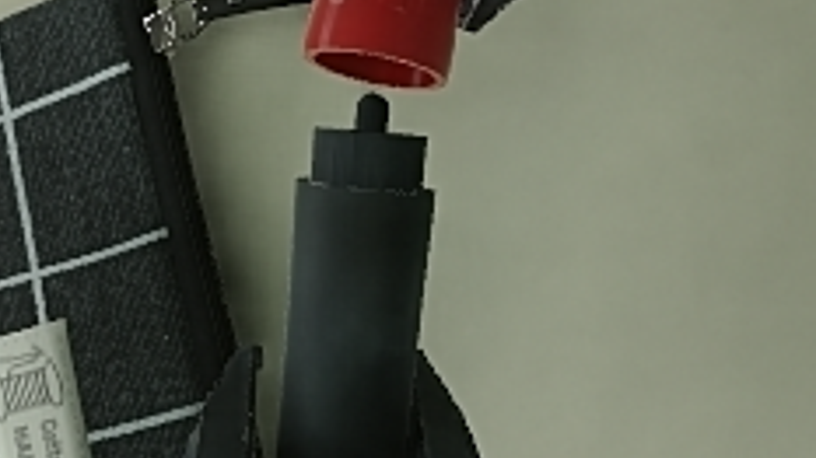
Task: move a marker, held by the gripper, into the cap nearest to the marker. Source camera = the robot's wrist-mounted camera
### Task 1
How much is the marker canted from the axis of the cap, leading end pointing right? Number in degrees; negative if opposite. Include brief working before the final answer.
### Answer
Leading end at [374, 92]
30 mm back along its center line: [354, 312]
If it were straight, that would be at [330, 314]
The difference has a component of 23.3 px right
At about 7.38 px/mm, that's 23.3 / 7.38 = 3.2 mm
Its tail end leans asin(3.2 / 30) = 6° that way, so its leading end points left
Answer: -6

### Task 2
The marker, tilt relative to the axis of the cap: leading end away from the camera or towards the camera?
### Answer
towards
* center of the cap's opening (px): [374, 70]
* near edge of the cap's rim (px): [377, 55]
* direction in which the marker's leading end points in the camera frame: [0.09, -0.98, -0.19]
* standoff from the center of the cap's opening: 2.8 mm
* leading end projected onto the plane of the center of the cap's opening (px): [378, 71]
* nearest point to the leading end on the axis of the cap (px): [370, 91]
